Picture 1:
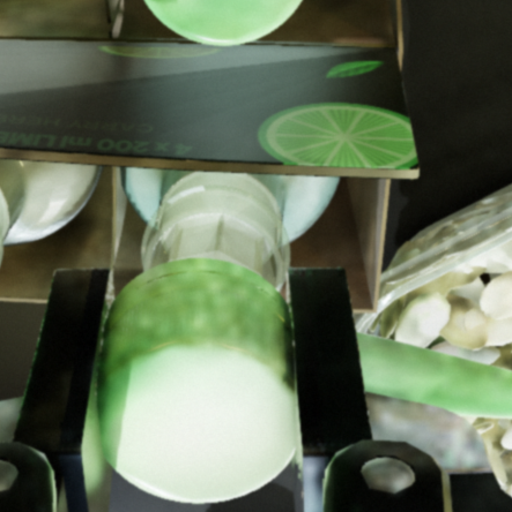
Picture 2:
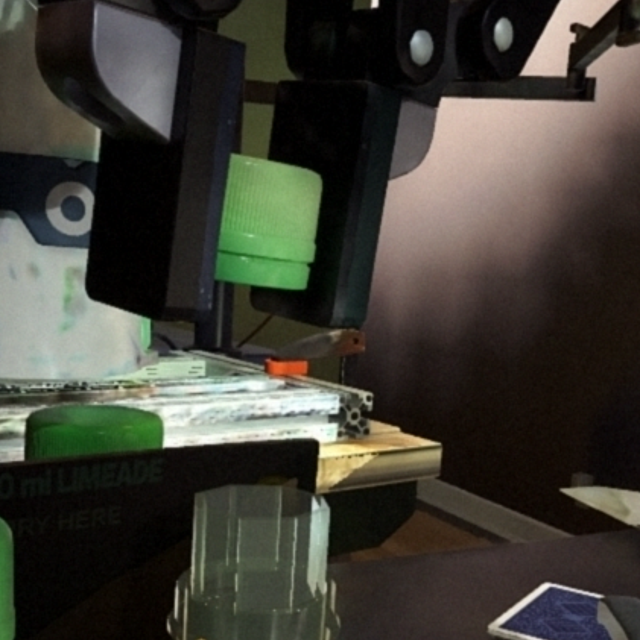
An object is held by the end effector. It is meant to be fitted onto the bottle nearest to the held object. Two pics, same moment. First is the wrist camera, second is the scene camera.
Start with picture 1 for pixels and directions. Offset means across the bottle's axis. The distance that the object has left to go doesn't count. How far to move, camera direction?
13.4 mm away from the camera.
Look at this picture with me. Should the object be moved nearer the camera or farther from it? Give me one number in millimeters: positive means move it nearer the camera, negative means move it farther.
-13.4 mm
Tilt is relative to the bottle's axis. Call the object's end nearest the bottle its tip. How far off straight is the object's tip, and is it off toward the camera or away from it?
3°, toward the camera
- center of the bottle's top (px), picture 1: [208, 307]
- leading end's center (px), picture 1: [199, 340]
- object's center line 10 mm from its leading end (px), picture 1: [198, 386]
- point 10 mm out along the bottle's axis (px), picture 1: [204, 339]
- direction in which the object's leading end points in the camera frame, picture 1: [0.04, -0.50, 0.86]
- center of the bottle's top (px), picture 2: [261, 501]
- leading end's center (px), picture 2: [225, 276]
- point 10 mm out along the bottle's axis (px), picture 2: [265, 435]
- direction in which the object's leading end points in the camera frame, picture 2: [-0.16, 0.97, 0.17]
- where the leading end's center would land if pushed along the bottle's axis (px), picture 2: [216, 480]
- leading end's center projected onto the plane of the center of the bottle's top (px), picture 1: [214, 232]
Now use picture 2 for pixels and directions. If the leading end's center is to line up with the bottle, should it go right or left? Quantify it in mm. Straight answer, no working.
7.1 mm right
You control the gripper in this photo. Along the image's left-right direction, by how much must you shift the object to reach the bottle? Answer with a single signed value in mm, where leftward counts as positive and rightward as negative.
-7.1 mm
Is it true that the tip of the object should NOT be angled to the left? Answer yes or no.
yes
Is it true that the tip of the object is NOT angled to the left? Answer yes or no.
no
